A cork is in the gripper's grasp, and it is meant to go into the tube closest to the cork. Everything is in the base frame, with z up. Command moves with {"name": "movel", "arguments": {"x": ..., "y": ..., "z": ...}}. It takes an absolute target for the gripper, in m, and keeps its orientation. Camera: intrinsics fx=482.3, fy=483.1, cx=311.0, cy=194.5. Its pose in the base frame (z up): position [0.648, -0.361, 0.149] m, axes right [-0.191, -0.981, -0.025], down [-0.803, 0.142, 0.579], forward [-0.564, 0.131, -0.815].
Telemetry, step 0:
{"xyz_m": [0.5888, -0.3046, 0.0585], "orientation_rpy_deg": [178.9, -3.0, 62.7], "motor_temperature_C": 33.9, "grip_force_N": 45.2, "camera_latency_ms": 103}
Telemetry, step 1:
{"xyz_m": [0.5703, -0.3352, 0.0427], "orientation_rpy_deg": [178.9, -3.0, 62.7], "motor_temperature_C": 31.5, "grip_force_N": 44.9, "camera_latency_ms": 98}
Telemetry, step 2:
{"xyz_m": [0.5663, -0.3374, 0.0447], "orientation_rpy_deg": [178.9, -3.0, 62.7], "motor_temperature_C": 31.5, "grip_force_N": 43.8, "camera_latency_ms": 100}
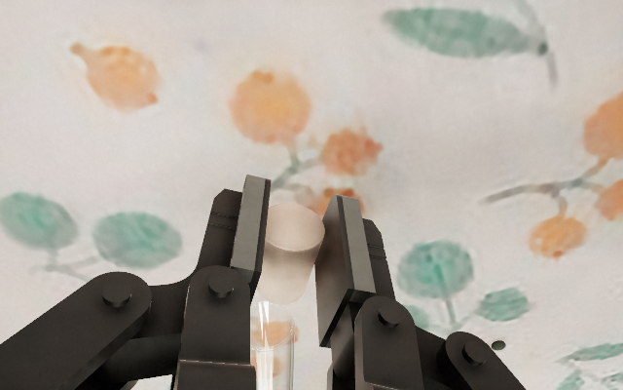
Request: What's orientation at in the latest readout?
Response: [178.9, -3.0, 62.7]

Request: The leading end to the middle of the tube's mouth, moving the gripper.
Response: {"name": "movel", "arguments": {"x": 0.5580, "y": -0.3309, "z": 0.0525}}
